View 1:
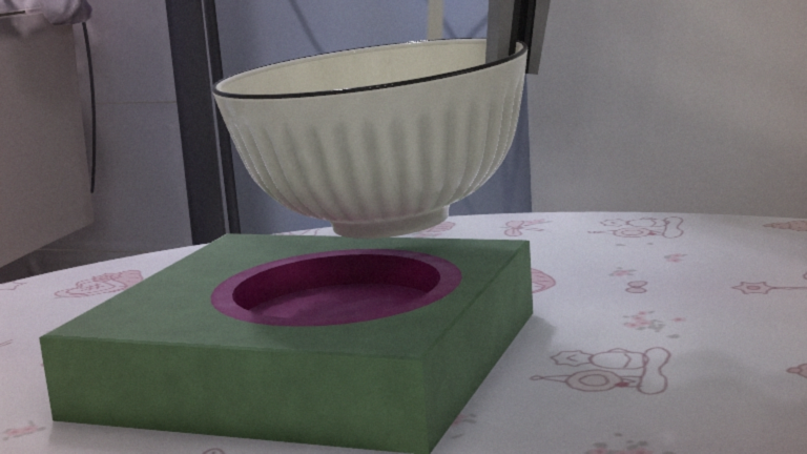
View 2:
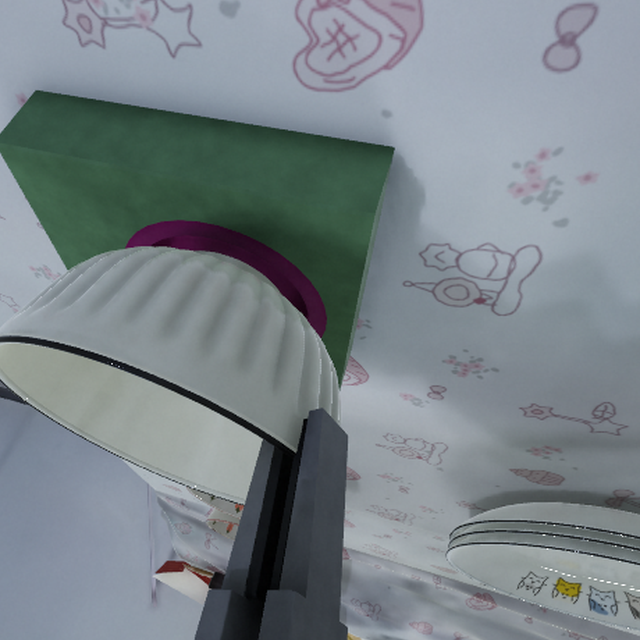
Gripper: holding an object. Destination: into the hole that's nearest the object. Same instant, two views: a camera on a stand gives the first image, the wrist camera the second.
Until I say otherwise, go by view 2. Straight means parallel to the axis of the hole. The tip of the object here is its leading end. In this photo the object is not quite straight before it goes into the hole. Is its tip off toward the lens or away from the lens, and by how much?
Toward the lens, 3°
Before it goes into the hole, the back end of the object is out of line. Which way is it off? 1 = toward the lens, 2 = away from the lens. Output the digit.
2
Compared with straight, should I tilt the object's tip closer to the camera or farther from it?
Farther from the camera.
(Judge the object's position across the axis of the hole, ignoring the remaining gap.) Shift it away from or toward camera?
Away
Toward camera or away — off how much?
32.9 mm toward the camera.
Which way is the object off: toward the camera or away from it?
Toward the camera, 32.9 mm.
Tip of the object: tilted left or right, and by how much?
Right by 2°
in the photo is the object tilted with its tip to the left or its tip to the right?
right
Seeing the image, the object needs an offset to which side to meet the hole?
The left
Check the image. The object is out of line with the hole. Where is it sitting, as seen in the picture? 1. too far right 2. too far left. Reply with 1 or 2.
1
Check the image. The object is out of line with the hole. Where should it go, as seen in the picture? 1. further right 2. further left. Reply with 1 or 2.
2
